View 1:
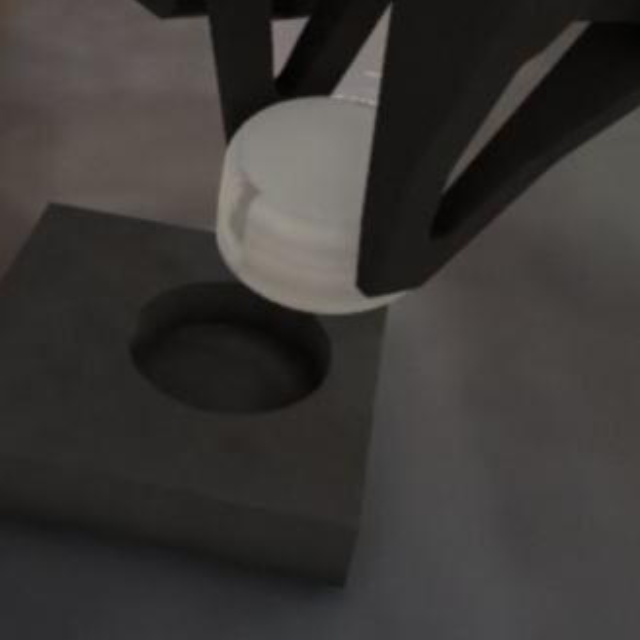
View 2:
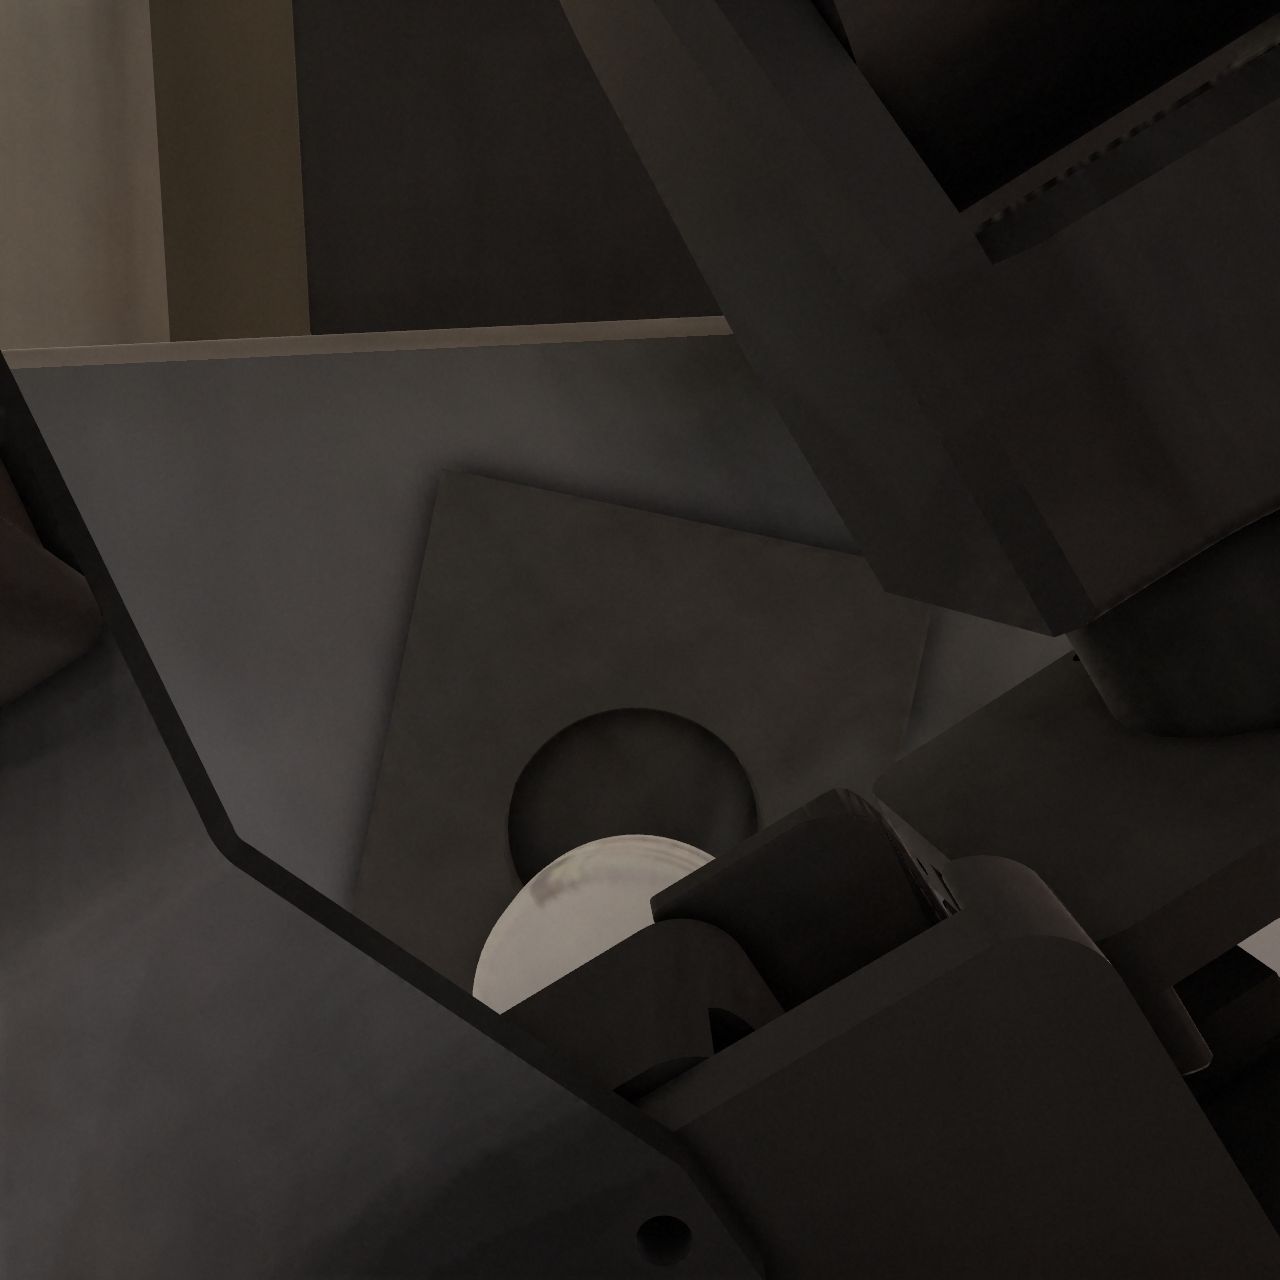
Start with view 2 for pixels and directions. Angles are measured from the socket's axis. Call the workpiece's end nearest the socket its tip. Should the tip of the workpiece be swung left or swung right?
It should be swung left.
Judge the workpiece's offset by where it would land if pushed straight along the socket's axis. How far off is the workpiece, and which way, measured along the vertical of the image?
16 mm toward the bottom
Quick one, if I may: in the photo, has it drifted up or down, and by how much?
Down, 16 mm
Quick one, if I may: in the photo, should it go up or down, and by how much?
Up, 16 mm
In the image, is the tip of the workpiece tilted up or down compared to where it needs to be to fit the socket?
down
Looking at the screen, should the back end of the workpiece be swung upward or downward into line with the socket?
downward
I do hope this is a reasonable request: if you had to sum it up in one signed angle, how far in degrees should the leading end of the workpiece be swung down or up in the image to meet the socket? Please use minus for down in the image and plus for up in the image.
+3°
